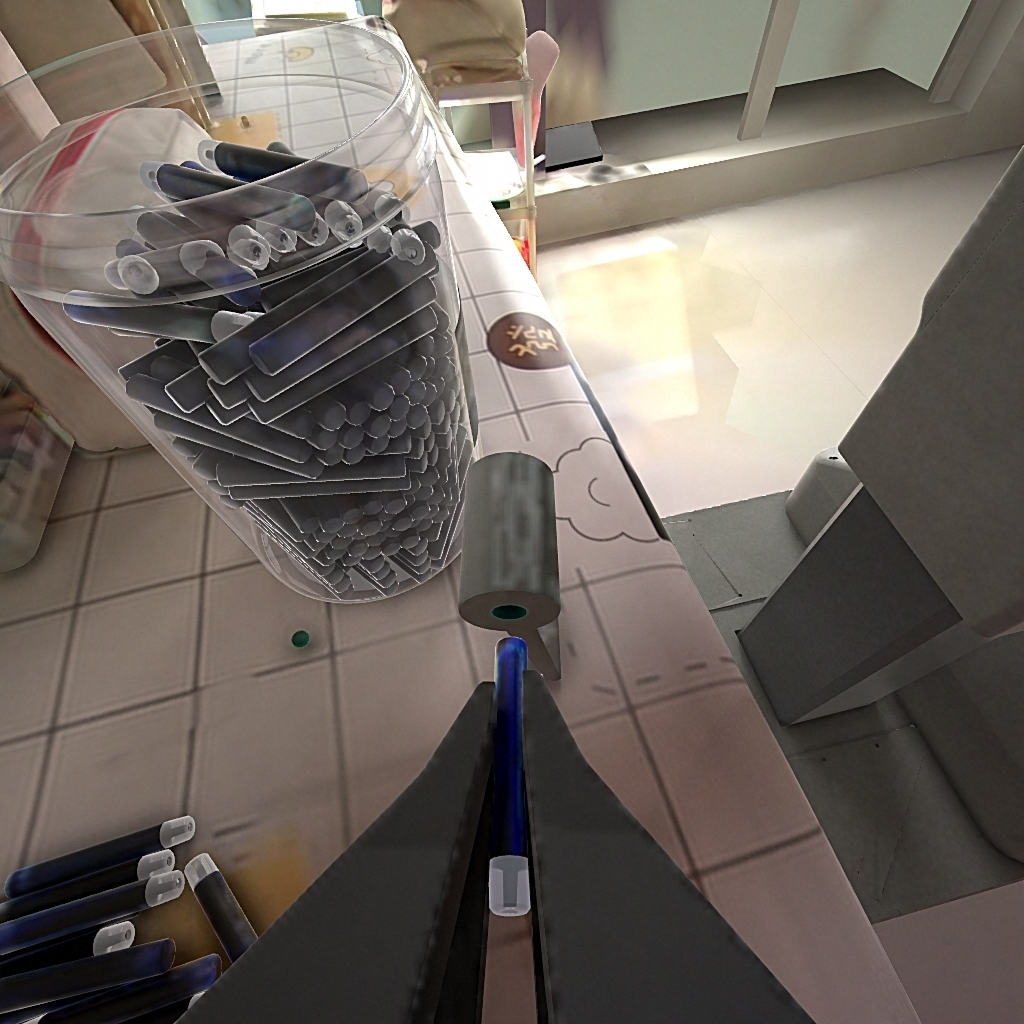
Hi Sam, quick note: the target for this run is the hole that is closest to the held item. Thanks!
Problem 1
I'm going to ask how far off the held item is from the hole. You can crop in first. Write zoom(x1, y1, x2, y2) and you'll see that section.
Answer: zoom(340, 490, 650, 800)
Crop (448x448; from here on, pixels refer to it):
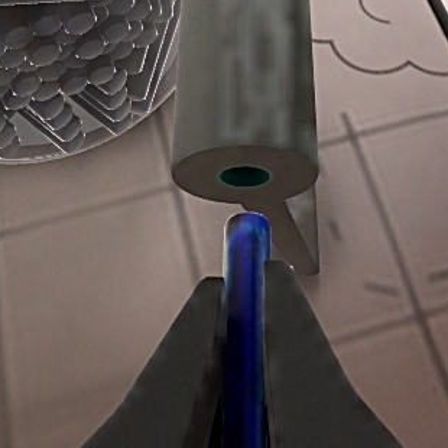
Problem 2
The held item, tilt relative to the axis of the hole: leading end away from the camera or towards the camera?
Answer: Away
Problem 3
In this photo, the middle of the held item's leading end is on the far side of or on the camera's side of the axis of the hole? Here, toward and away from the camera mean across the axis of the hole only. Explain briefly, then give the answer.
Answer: Leading end at [247, 223], hole at [244, 176]
Gap along the axis ≈ 11.7 mm
Pushed straight in, it lands at [247, 156]
Its miss has a component of 20.4 px towards the camera
Scale that way ≈ 2.38 px/mm
Offset = 20.4 / 2.38 = 8.6 mm
So: Camera's side
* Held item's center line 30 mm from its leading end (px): [246, 415]
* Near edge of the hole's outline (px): [244, 166]
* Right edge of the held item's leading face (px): [270, 223]
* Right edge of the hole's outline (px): [270, 177]
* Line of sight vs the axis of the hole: 67 degrees
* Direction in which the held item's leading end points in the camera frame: [0.00, -0.66, 0.75]
